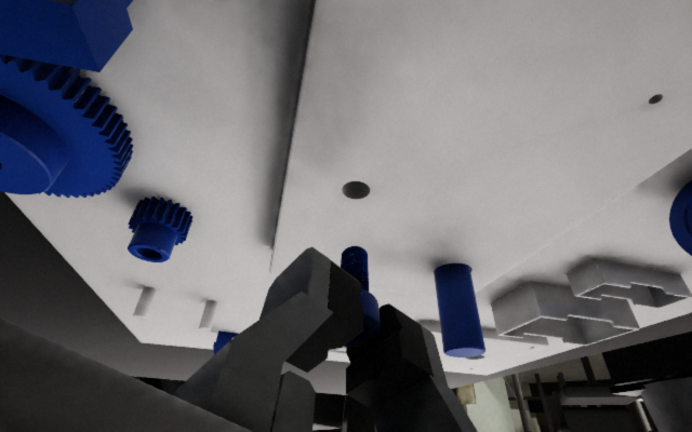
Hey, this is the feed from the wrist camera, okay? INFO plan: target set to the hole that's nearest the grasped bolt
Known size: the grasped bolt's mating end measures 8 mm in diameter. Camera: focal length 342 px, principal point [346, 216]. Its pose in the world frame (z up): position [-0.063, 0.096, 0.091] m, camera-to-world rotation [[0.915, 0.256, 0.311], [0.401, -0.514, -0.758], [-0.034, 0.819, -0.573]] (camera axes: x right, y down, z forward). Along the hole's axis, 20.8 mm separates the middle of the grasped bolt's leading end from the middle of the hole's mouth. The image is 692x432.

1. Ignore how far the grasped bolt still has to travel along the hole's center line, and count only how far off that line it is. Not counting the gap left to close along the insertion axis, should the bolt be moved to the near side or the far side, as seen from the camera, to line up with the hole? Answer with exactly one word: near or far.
near

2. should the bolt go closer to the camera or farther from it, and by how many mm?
closer to the camera, 6.1 mm

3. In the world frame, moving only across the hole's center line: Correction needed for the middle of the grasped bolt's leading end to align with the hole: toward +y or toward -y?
+y

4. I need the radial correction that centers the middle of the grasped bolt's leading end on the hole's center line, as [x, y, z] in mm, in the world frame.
[-2.6, 5.5, 0.0]

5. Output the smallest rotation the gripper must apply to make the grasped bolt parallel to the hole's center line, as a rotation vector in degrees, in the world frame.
[22, 9, 0]

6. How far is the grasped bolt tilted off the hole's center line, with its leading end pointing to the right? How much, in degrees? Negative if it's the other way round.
0

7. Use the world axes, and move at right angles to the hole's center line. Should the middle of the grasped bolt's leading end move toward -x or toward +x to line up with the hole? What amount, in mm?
-x, 2.6 mm

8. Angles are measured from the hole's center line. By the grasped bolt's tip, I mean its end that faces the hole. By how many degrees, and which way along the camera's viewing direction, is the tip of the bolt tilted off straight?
23° away from the camera

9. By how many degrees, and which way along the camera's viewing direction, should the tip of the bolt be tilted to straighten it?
23° toward the camera
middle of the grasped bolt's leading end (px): [354, 256]
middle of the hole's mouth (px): [355, 190]
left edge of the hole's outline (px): [341, 190]
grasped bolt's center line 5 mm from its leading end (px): [354, 266]
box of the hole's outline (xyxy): [342, 181, 369, 199]
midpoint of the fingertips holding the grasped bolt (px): [353, 301]
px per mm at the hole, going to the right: 3.1
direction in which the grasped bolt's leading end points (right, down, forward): [0.03, -0.52, 0.85]
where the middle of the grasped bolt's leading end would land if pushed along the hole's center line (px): [355, 201]
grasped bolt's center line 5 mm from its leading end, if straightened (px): [354, 270]
